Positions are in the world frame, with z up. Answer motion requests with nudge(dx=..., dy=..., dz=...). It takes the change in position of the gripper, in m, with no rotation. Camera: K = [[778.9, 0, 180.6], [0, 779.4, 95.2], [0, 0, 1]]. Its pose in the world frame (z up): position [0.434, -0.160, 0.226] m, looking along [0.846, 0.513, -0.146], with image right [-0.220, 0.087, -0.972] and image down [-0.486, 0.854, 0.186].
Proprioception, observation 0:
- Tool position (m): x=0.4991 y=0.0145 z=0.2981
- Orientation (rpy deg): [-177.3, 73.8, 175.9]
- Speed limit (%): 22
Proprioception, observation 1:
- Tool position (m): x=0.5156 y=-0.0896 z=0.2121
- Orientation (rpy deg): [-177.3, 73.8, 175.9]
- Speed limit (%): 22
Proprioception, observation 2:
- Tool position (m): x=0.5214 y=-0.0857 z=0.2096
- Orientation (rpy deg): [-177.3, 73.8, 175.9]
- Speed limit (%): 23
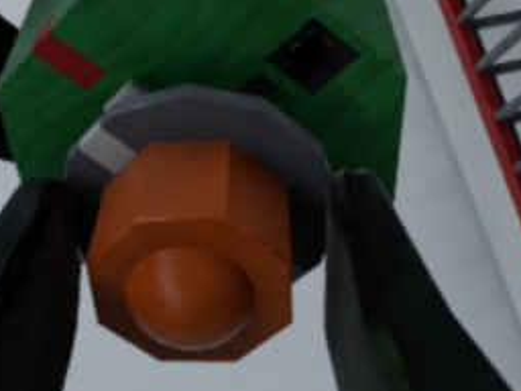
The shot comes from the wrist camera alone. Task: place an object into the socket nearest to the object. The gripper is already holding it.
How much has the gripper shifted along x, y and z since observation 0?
x=0.0223 y=-0.1002 z=-0.0885
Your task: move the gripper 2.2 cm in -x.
nudge(dx=-0.0220, dy=0.0000, dz=0.0000)
